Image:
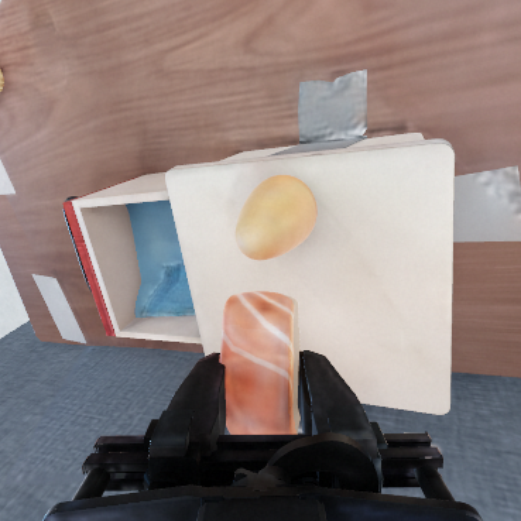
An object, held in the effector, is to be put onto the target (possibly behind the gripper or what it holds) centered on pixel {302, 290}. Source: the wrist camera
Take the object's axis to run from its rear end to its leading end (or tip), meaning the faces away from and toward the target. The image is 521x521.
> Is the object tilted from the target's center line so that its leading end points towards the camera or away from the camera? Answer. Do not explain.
Away

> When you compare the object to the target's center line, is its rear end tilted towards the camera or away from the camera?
Towards

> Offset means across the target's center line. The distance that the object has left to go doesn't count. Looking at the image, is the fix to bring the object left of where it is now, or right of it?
The fix is to bring it right.

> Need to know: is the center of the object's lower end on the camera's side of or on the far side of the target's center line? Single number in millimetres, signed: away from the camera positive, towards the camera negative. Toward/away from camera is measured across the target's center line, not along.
7.9

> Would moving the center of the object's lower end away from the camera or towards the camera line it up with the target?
Towards
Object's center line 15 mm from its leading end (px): (260, 364)
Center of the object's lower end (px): (268, 351)
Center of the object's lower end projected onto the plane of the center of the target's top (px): (293, 299)
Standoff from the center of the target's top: 44.4 mm

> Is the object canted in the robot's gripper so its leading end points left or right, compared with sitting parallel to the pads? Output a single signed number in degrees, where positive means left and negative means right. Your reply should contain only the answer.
-13
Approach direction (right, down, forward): [0.34, -0.33, 0.88]
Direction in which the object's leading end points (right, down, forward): [0.25, -0.02, 0.97]
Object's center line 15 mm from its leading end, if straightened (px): (256, 374)
